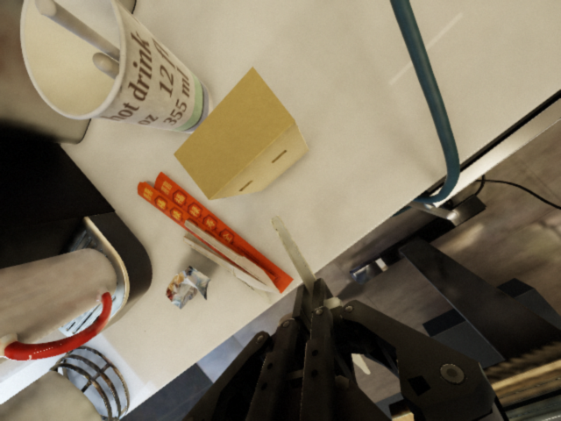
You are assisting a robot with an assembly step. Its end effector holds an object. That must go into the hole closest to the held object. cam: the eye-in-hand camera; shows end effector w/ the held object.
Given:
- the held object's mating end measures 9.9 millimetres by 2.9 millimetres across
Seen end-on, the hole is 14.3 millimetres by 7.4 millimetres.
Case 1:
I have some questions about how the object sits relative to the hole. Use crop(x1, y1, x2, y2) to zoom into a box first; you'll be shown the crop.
crop(210, 150, 330, 270)
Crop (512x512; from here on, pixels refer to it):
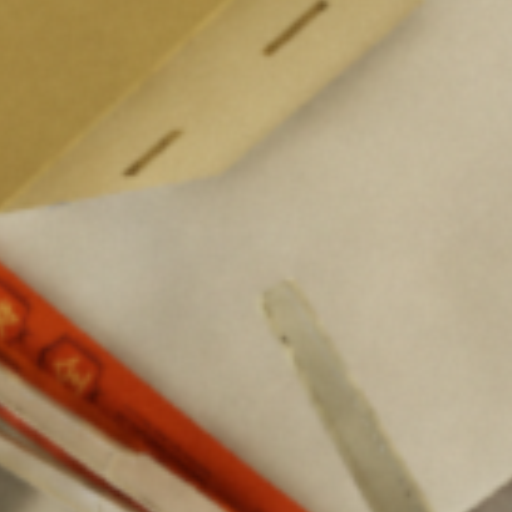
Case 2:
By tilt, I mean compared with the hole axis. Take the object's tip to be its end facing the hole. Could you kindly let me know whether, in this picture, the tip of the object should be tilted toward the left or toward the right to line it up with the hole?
The tip should be tilted toward the left.
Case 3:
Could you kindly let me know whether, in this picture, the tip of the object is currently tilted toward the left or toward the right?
The tip is tilted toward the right.
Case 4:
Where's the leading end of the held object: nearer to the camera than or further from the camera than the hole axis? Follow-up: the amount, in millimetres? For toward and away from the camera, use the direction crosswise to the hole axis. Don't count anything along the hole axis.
Unclear from this view: somewhere between 2 mm further and 16 mm further. I'd look again from closer, or from another side.
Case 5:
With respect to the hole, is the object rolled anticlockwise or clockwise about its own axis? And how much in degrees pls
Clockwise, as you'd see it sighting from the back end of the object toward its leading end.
Hard to tell from this view: probably between 17° clockwise and 18° anticlockwise. I'd look again from closer, or from another side.
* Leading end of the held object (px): (272, 287)
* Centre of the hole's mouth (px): (153, 153)
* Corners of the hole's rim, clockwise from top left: (118, 177), (172, 129), (187, 129), (134, 175)
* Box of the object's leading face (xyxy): [250, 274, 294, 299]
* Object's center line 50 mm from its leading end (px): (400, 509)
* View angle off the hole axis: 77°
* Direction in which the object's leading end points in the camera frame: [-0.50, -0.87, 0.01]
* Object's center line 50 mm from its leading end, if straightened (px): (430, 489)
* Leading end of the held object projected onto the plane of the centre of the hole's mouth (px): (165, 150)
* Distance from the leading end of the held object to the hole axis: 5 mm
